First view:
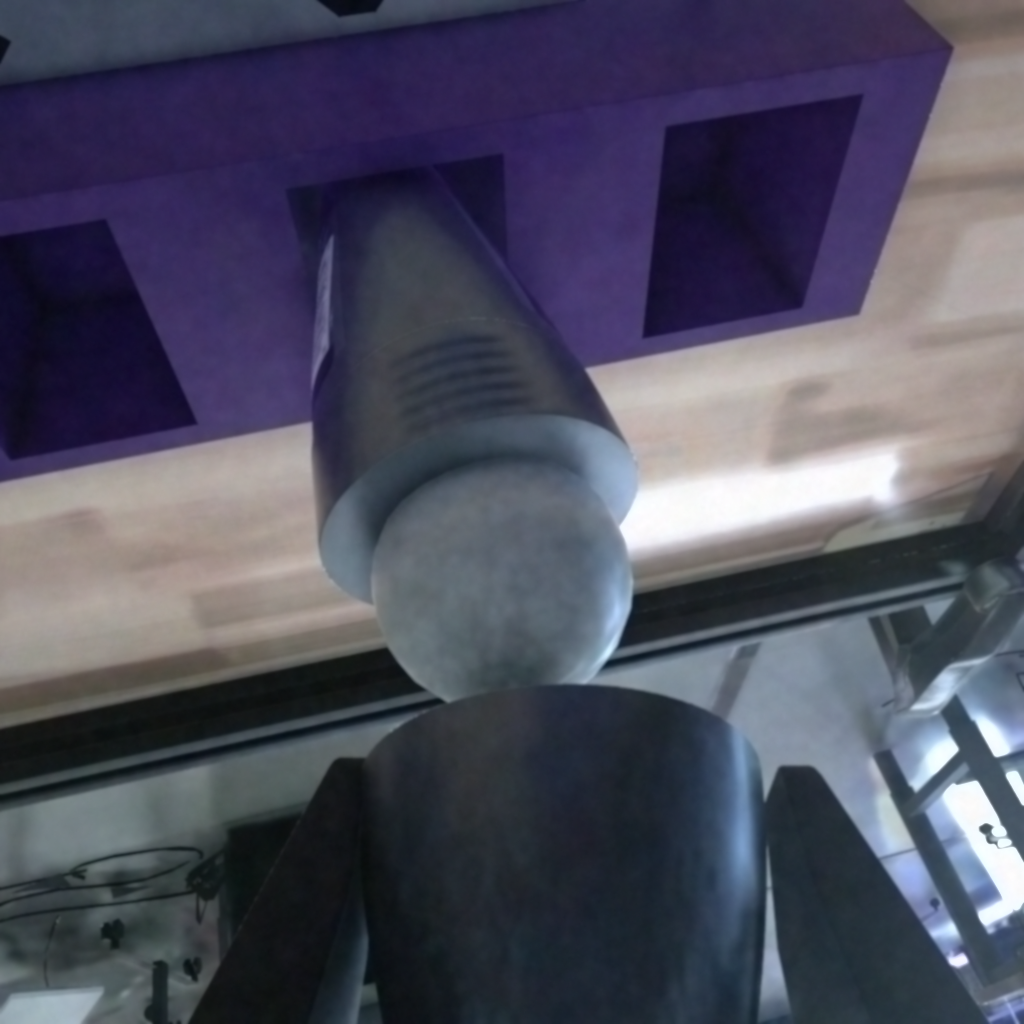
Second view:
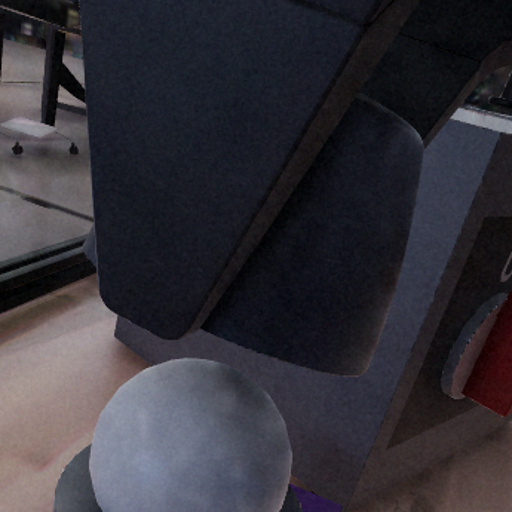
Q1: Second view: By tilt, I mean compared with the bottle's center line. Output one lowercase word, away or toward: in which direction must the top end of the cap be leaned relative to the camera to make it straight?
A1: toward

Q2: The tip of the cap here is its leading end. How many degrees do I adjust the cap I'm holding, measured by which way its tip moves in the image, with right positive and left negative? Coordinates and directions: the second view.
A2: 10°
